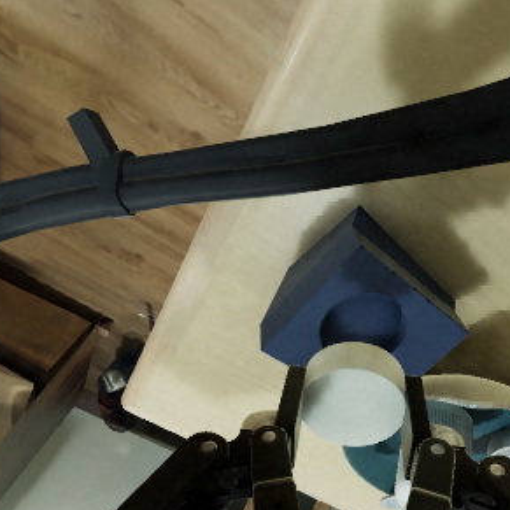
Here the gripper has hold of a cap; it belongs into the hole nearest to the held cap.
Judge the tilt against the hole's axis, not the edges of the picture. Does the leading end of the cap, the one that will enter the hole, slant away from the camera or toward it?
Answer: away
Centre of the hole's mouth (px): (363, 331)
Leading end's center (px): (354, 382)
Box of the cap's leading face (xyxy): [303, 341, 404, 417]
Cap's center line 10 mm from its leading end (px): (353, 398)
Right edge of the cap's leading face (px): (404, 373)
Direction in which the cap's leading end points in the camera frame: [0.04, -0.54, 0.84]
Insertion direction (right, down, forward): [-0.18, -0.54, 0.82]
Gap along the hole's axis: 35.7 mm
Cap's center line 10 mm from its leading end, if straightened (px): (358, 398)
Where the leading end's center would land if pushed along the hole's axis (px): (340, 333)
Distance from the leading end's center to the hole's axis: 11.8 mm
